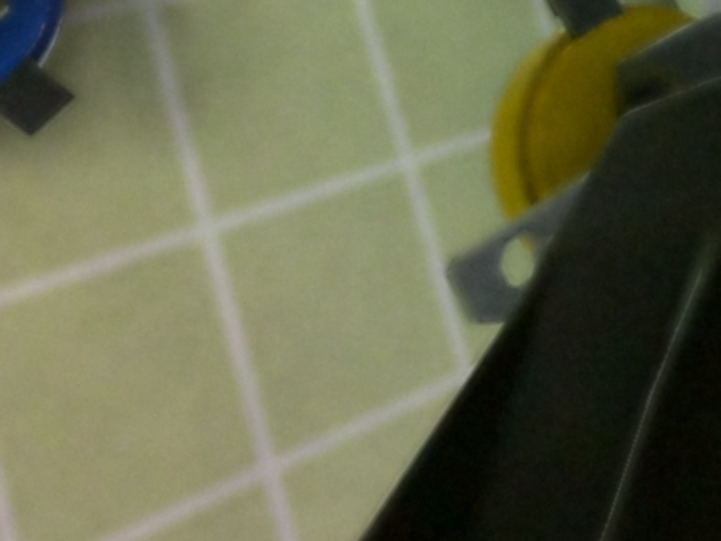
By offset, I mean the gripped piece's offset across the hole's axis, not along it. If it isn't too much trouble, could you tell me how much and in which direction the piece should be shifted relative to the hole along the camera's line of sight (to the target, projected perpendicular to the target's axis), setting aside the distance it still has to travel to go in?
3.5 mm away from the camera
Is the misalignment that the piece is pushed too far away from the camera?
No
